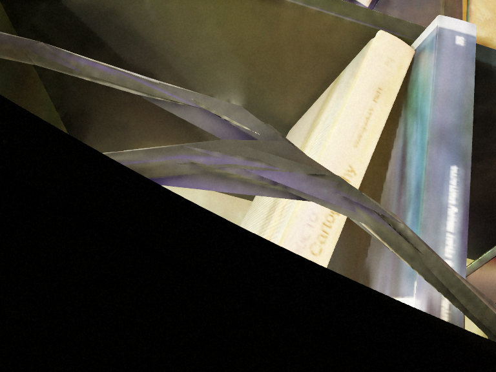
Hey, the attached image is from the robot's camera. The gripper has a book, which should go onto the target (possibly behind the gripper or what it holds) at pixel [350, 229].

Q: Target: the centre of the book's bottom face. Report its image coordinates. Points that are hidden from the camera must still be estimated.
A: [294, 236]
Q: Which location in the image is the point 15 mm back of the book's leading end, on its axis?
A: [276, 225]
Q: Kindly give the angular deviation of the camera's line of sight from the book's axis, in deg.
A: 75
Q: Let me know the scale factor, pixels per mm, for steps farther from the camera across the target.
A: 0.5
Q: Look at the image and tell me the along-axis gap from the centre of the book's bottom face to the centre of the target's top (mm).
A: 36.1
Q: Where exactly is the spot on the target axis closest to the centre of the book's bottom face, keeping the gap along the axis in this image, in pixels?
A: [302, 217]
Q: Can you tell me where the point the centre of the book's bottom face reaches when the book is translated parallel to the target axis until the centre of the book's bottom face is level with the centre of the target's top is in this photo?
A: [341, 248]
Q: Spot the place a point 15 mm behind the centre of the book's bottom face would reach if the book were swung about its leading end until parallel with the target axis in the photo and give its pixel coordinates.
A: [274, 230]
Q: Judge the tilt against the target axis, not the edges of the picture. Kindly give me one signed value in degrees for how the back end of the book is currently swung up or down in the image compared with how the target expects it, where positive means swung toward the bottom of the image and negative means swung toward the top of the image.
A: -15°
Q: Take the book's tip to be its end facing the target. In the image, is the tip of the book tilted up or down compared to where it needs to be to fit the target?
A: down
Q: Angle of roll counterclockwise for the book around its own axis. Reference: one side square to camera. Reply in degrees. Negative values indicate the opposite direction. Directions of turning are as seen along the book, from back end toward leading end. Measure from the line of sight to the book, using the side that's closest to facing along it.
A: 17
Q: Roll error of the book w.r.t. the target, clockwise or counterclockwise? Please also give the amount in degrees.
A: 1 degree counterclockwise
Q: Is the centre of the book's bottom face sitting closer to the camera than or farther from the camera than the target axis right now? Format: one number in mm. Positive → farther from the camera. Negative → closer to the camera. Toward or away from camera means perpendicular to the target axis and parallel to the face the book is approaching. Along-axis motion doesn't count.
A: 8.4
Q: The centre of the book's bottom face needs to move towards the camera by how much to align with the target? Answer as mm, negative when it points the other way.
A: 8.4
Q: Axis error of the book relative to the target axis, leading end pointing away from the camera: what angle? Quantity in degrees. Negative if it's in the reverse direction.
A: 1
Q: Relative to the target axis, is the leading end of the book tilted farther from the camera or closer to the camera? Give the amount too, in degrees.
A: 1 degree farther
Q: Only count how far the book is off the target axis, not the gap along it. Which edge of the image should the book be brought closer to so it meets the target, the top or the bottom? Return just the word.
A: top
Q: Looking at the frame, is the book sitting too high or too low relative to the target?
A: Too low
